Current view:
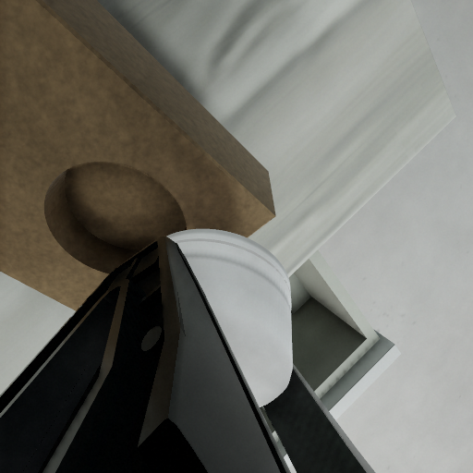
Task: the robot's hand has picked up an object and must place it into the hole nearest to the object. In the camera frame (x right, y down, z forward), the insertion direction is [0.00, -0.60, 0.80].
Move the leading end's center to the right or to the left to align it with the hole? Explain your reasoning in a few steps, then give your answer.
Leading end at [214, 286], hole at [117, 226]
Gap along the axis ≈ 20.0 mm
Pushed straight in, it lands at [218, 231]
Its miss has a component of 98.8 px to the right
Scale that way ≈ 3.9 px/mm
Offset = 98.8 / 3.9 = 25.3 mm
=> Left
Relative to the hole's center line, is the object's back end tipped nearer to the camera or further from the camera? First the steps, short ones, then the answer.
Leading end at [214, 286]
10 mm back along its center line: [206, 325]
If it were straight, that would be at [211, 324]
The difference has a component of 3.4 px further from the camera
At about 3.47 px/mm, that's 3.4 / 3.47 = 1.0 mm
Its back end leans asin(1.0 / 10) = 6° that way, so its leading end points nearer to the camera
=> Further
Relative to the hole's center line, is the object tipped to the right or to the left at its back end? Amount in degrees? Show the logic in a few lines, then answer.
Leading end at [214, 286]
10 mm back along its center line: [206, 325]
If it were straight, that would be at [211, 324]
The difference has a component of 4.1 px to the left
At about 5.12 px/mm, that's 4.1 / 5.12 = 0.8 mm
Its back end leans asin(0.8 / 10) = 5° that way, so its leading end points to the right
=> Left, 5°
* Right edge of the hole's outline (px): [184, 244]
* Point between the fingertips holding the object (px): [204, 312]
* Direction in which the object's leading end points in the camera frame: [0.11, -0.65, 0.75]
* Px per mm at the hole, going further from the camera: 3.0
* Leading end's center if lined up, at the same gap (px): [90, 280]
